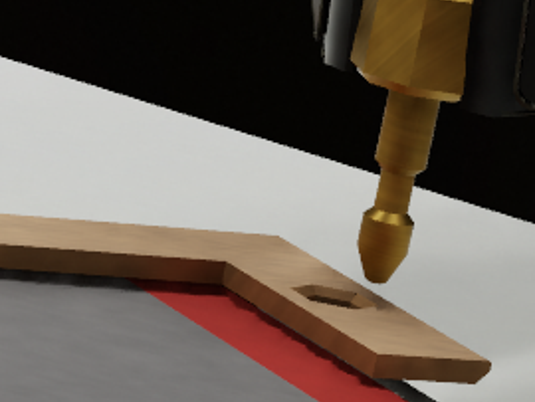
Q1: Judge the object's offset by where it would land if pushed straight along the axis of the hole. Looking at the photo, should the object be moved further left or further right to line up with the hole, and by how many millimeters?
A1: Further left, 4.3 mm
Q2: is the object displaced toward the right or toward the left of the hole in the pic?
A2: toward the right
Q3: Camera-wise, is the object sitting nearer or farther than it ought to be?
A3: farther
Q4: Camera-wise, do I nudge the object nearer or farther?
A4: nearer
